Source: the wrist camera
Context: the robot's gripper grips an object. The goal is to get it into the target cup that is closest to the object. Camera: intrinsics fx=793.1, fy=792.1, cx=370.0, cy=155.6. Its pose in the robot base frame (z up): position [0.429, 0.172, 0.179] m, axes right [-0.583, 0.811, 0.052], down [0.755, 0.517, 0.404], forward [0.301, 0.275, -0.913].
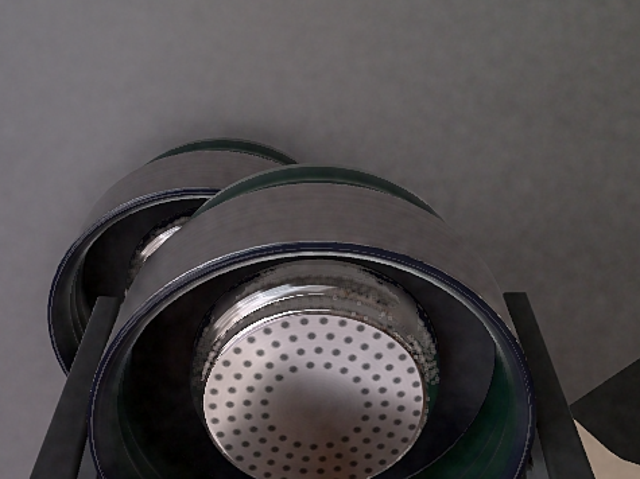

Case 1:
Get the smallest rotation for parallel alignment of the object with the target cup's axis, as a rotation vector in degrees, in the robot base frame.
[0, 1, 0]

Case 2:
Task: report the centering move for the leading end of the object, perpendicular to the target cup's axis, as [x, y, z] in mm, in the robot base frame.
[25.3, -10.3, 0.0]

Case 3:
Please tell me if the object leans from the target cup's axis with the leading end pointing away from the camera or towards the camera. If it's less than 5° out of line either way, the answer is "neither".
neither

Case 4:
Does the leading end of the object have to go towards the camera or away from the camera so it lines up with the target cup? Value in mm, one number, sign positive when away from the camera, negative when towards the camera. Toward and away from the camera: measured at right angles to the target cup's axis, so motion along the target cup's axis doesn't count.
18.0

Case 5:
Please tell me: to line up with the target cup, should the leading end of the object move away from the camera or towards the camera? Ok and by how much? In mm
18.0 mm away

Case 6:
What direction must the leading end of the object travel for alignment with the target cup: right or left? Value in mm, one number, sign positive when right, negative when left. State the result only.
-20.6

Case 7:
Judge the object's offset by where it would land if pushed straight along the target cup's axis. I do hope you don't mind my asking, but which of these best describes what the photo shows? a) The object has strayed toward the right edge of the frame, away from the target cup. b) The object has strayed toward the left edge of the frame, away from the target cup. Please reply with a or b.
a

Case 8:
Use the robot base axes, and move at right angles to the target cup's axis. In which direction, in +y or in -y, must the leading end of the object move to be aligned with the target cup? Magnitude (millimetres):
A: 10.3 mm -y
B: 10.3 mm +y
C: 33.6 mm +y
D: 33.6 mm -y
A

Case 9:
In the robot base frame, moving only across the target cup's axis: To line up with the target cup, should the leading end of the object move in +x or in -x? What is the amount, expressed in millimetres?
25.3 mm +x
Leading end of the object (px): (316, 300)
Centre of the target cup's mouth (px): (210, 330)
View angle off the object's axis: 33.7°
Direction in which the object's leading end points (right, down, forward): [-0.06, -0.40, 0.92]
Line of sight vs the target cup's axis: 36.9°
